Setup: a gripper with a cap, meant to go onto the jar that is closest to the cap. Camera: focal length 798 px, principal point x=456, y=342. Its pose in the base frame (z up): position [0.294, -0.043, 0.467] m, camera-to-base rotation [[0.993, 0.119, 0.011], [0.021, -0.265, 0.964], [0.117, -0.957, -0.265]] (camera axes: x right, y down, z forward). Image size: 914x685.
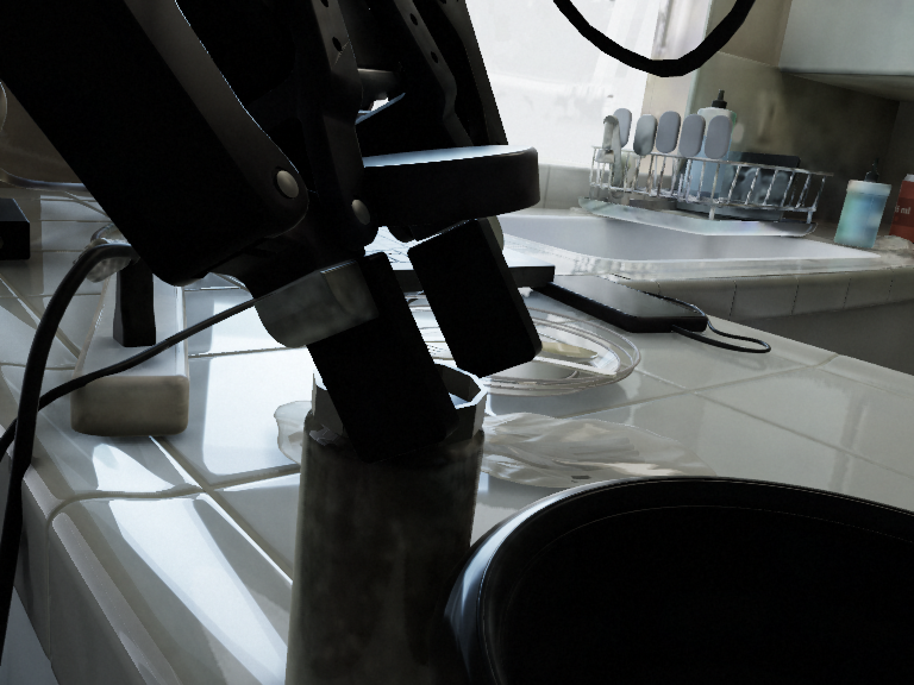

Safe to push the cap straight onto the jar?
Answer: Not yet. Swing the cap's rear end 12° right, pivoting on its leading end. Move the cap 3 mm left. Then slide it straight on.
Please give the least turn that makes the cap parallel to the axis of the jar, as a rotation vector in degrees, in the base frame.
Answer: [-1, 12, 0]
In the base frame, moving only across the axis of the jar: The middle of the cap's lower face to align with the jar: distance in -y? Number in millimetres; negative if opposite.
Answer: 0
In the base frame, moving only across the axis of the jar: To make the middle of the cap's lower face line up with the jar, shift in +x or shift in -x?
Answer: -x
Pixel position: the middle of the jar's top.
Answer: x=401, y=380
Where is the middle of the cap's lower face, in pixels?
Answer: x=433, y=209
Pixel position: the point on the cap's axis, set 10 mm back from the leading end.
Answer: x=428, y=160
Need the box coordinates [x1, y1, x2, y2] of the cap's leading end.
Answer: [326, 194, 540, 227]
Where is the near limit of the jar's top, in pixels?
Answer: x=396, y=411
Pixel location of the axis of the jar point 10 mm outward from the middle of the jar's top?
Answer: x=405, y=337
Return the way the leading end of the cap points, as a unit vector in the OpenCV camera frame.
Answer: [0.09, 0.95, 0.28]
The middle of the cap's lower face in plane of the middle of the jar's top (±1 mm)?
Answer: no
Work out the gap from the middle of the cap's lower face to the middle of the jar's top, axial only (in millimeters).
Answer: 38
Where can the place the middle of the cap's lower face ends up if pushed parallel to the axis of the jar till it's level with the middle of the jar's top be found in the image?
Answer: x=414, y=381
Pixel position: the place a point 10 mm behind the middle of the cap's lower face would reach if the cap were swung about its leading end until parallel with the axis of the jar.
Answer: x=438, y=160
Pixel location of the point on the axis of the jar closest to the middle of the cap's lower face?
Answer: x=419, y=207
